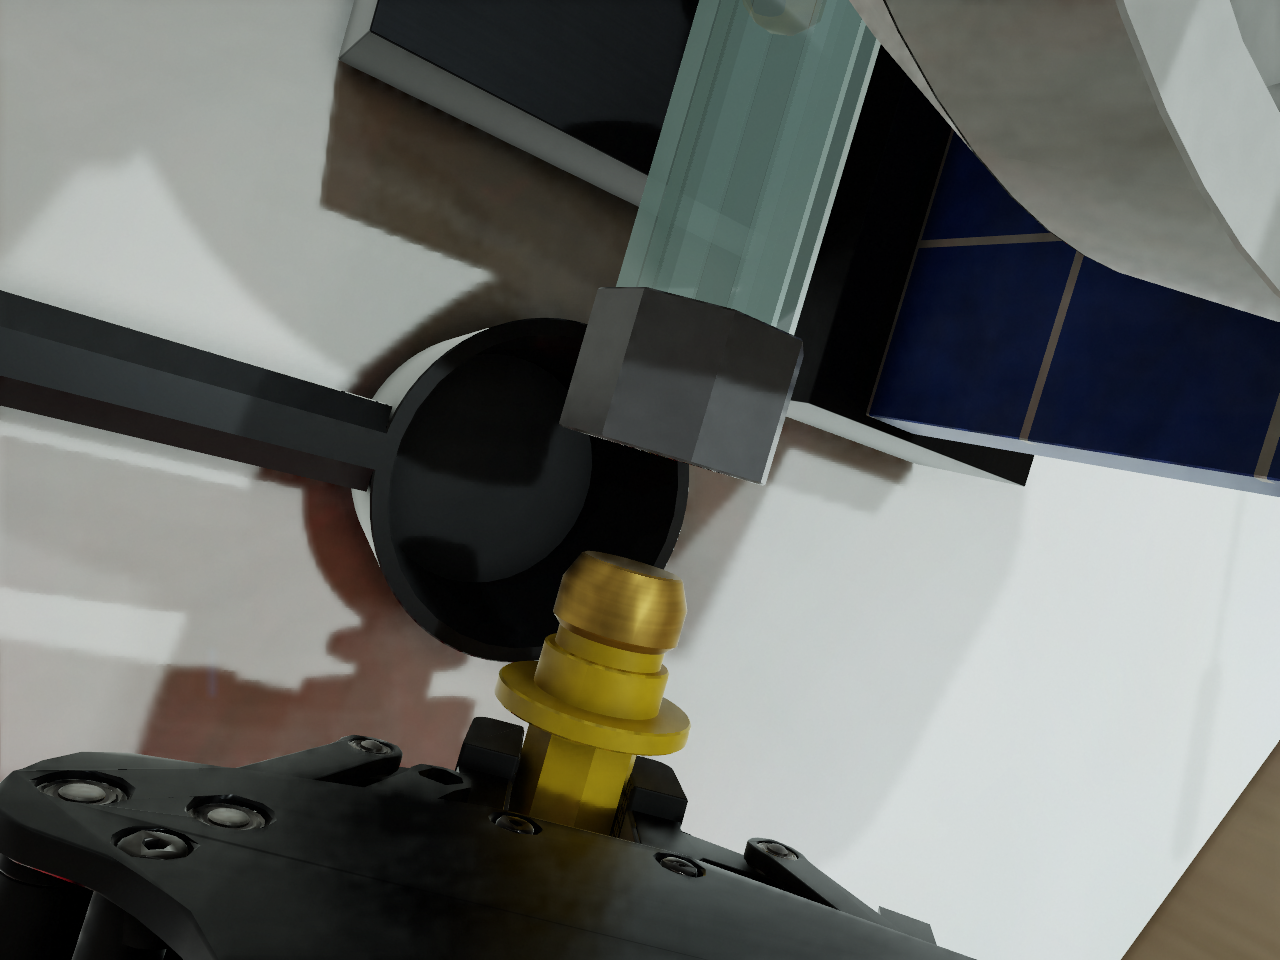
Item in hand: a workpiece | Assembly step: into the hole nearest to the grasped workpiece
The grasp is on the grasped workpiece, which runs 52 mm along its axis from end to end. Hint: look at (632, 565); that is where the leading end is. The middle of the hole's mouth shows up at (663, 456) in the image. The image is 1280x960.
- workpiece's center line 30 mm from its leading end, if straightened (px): (573, 767)
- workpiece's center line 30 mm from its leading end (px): (575, 769)
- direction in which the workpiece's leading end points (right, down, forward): [0.27, -0.96, -0.01]
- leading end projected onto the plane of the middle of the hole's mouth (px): (664, 456)
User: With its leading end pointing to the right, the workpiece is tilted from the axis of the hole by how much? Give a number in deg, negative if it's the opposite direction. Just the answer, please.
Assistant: -1
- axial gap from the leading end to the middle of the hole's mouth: 16 mm
